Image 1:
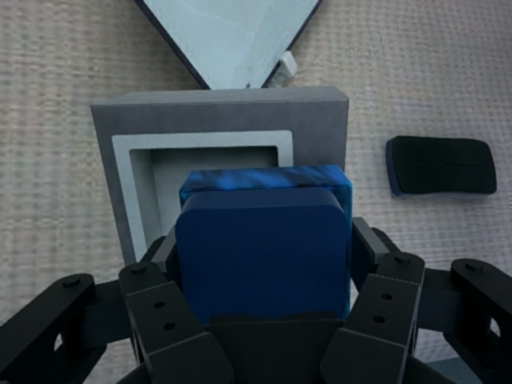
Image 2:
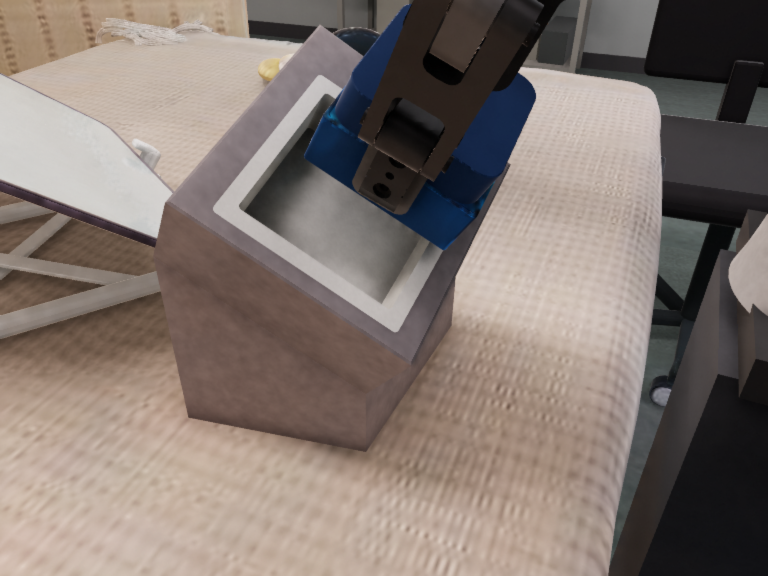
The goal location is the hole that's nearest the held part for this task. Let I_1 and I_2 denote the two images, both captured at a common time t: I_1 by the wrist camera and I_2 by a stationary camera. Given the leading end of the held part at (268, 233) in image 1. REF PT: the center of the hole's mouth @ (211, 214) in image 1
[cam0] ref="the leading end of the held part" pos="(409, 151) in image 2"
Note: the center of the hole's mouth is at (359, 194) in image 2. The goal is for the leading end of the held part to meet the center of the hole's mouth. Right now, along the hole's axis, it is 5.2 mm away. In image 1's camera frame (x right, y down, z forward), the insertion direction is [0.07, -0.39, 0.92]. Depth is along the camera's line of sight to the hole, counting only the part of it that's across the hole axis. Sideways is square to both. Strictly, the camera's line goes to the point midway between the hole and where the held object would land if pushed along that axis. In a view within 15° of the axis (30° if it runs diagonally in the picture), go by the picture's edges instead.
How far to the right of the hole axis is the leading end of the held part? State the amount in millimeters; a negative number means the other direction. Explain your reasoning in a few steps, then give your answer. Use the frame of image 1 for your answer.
Leading end at (268, 233), hole at (211, 214)
Gap along the axis ≈ 5.2 mm
Pushed straight in, it lands at (269, 228)
Its miss has a component of 59.3 px to the right
Scale that way ≈ 2.09 px/mm
Offset = 59.3 / 2.09 = 28.4 mm
Answer: 28.4
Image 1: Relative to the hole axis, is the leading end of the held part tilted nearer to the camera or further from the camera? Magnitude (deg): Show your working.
Leading end at (268, 233)
30 mm back along its center line: (271, 269)
If it were straight, that would be at (265, 272)
The difference has a component of 3.7 px nearer to the camera
At about 2.16 px/mm, that's 3.7 / 2.16 = 1.7 mm
Its rear end leans asin(1.7 / 30) = 3° that way, so its leading end points further from the camera
Answer: Further, 3°
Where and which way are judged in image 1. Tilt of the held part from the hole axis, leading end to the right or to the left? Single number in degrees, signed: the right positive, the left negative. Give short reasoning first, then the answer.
Leading end at (268, 233)
30 mm back along its center line: (271, 269)
If it were straight, that would be at (265, 272)
The difference has a component of 4.6 px to the right
At about 2.58 px/mm, that's 4.6 / 2.58 = 1.8 mm
Its rear end leans asin(1.8 / 30) = 3° that way, so its leading end points to the left
Answer: -3
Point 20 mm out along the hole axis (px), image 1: (202, 236)
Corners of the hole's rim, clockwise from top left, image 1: (128, 148), (283, 145), (284, 273), (151, 272)
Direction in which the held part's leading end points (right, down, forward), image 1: [0.00, -0.35, 0.94]
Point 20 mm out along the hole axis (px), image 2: (379, 167)
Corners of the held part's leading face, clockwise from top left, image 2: (375, 61), (499, 147), (447, 254), (300, 157)
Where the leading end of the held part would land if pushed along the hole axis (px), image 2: (403, 158)
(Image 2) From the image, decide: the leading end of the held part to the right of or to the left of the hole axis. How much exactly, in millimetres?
Right, 5.4 mm
